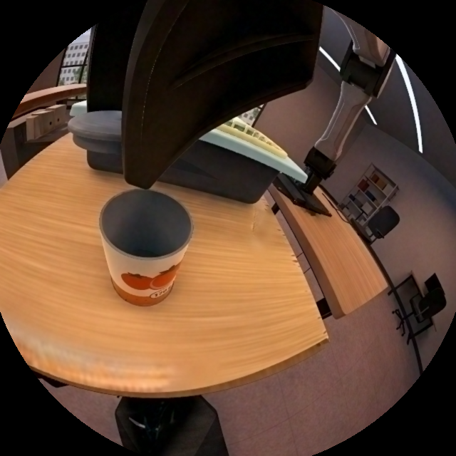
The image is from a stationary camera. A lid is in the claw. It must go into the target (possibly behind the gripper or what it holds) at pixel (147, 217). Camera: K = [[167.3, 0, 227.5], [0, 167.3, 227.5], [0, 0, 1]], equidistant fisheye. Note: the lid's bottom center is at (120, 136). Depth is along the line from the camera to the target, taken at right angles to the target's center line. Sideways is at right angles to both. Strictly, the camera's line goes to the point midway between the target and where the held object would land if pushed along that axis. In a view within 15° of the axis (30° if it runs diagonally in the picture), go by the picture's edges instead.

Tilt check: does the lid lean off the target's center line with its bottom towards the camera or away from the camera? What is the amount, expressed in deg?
towards, 2°

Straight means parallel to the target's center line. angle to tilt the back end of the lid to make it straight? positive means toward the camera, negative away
+2°
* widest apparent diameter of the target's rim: 90 px
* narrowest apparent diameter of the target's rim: 67 px
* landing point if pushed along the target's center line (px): (115, 191)

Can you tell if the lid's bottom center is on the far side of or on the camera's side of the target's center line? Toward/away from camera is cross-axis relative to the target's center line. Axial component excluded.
far side

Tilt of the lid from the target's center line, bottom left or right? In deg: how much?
left, 1°
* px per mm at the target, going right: 2.1
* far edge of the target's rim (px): (145, 189)
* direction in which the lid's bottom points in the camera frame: [-0.42, 0.69, 0.59]
